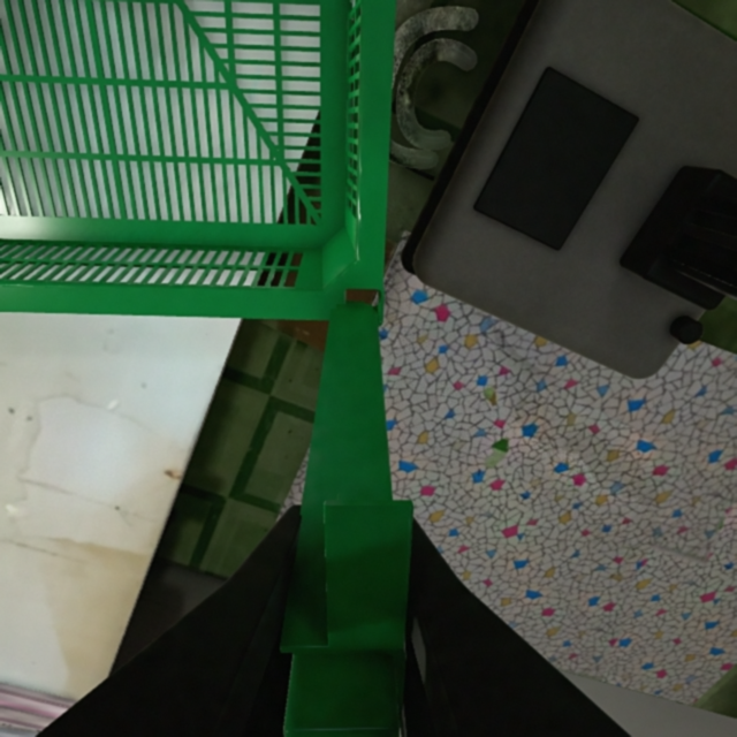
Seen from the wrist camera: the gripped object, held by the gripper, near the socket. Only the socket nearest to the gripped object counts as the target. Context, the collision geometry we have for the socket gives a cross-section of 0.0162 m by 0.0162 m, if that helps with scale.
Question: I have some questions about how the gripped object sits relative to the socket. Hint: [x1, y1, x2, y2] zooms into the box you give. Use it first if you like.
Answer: [280, 250, 410, 380]
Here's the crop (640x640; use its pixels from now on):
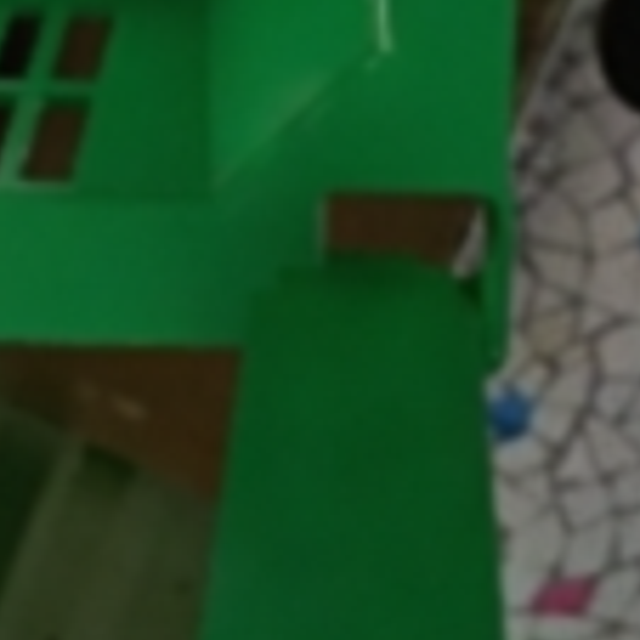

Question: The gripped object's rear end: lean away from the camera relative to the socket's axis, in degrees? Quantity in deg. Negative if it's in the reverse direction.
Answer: 1

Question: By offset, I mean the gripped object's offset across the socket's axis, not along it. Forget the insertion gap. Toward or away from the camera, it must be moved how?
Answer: Toward the camera

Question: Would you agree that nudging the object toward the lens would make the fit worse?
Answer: No

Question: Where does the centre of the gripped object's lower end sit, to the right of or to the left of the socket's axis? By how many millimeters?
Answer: Left, 3.3 mm

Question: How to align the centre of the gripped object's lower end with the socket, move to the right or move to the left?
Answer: Right

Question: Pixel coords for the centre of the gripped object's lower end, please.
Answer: (368, 349)

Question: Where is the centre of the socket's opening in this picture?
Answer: (406, 279)

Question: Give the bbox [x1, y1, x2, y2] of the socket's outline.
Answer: [315, 189, 499, 365]

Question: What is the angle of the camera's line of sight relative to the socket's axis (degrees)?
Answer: 18°

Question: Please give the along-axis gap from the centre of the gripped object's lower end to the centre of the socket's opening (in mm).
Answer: 6.1 mm

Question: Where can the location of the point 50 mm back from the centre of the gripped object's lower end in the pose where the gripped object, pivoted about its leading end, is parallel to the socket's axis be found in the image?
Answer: (358, 589)

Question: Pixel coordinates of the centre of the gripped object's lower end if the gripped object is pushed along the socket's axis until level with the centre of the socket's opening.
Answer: (369, 326)
